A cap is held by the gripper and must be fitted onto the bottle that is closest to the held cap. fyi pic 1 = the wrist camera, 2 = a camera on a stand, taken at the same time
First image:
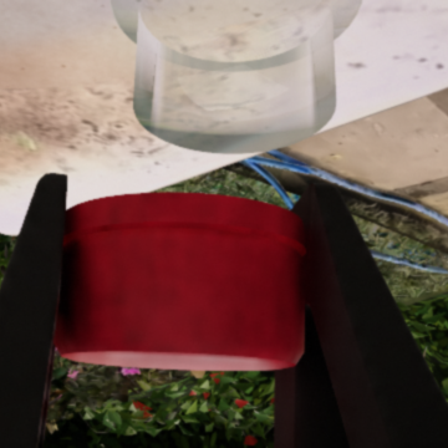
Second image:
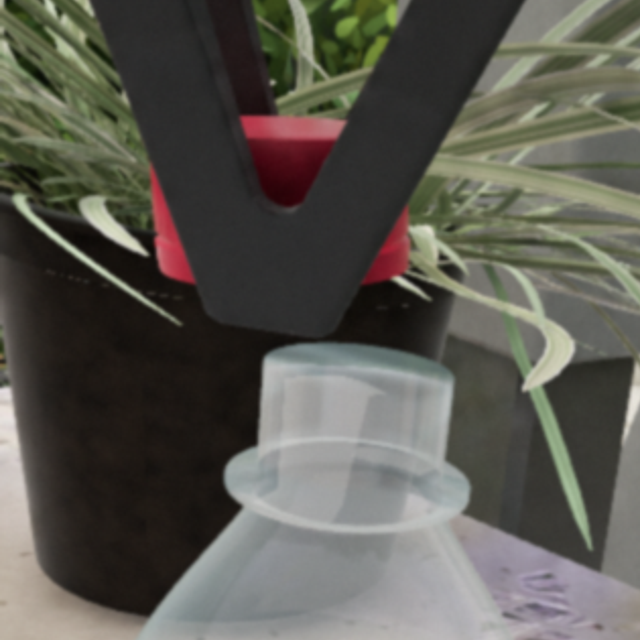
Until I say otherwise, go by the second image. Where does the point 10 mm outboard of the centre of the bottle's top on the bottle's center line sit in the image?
x=367, y=295
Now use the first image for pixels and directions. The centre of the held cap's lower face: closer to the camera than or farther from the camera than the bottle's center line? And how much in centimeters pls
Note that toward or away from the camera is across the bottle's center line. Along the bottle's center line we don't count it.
1.0 cm farther
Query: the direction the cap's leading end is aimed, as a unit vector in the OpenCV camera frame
[0.04, -0.97, 0.24]
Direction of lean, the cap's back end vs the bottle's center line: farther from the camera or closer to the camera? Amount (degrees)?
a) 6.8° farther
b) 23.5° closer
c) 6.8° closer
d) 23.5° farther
a
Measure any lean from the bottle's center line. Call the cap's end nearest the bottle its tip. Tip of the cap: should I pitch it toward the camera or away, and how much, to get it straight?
Away, 6.8°
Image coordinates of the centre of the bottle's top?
x=233, y=109
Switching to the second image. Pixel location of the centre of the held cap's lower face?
x=287, y=264
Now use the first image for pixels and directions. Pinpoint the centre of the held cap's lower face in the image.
x=181, y=225
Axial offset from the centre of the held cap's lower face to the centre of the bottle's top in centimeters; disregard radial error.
1.2 cm
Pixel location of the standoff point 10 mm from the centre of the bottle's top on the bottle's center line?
x=232, y=183
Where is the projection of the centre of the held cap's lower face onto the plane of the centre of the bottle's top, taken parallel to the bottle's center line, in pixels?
x=184, y=145
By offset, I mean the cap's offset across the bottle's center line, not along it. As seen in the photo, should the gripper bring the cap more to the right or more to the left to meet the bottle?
It should bring it more to the right.
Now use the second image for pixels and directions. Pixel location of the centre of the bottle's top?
x=361, y=368
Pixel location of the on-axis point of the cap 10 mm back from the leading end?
x=283, y=188
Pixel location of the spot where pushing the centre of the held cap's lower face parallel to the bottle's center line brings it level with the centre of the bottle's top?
x=282, y=349
